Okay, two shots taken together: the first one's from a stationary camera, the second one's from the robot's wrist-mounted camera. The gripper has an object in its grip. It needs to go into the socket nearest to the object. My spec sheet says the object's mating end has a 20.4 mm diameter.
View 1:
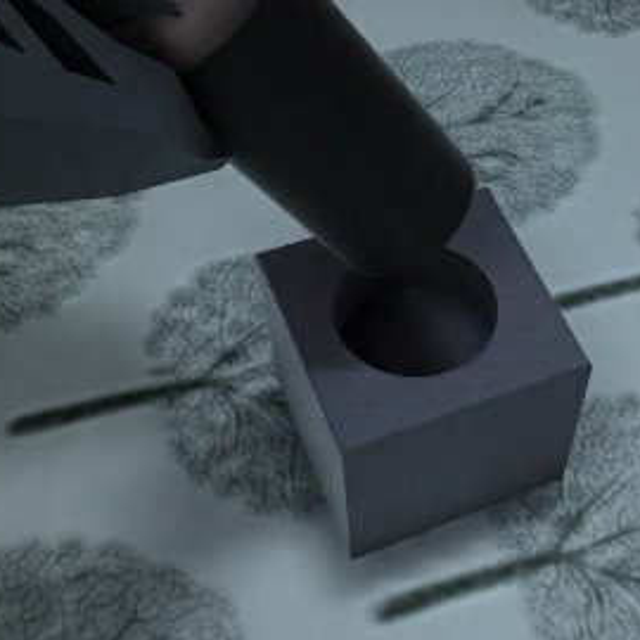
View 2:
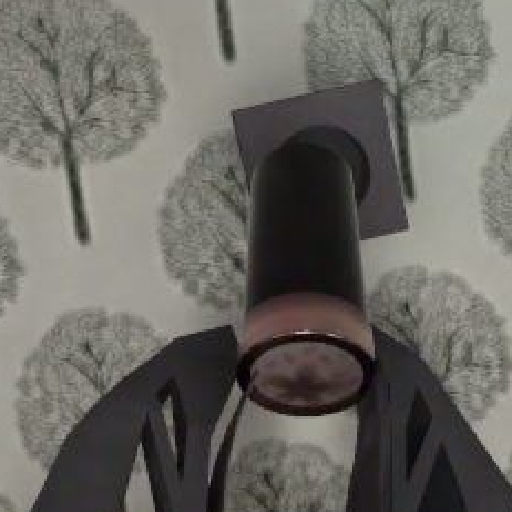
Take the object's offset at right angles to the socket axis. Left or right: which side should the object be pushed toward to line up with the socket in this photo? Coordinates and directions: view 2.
right

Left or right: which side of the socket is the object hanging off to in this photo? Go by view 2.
left

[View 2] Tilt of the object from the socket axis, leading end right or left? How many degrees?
4 deg right

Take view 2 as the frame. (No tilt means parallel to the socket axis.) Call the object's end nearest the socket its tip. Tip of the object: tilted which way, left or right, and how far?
4° to the right

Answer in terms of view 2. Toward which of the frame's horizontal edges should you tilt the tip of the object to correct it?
Toward the bottom edge

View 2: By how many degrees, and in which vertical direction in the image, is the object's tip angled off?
33° up

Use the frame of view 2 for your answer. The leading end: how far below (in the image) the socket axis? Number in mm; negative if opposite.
+1
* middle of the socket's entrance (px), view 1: [415, 307]
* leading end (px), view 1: [405, 207]
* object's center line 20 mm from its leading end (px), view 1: [306, 110]
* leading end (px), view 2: [302, 184]
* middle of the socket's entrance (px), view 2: [321, 175]
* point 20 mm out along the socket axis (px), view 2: [335, 184]
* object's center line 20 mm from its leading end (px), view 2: [303, 254]
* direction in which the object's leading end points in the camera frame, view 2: [0.02, -0.63, 0.77]
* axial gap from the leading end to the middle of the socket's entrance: 14 mm
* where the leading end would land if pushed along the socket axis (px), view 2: [295, 177]
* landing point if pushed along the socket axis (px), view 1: [404, 273]
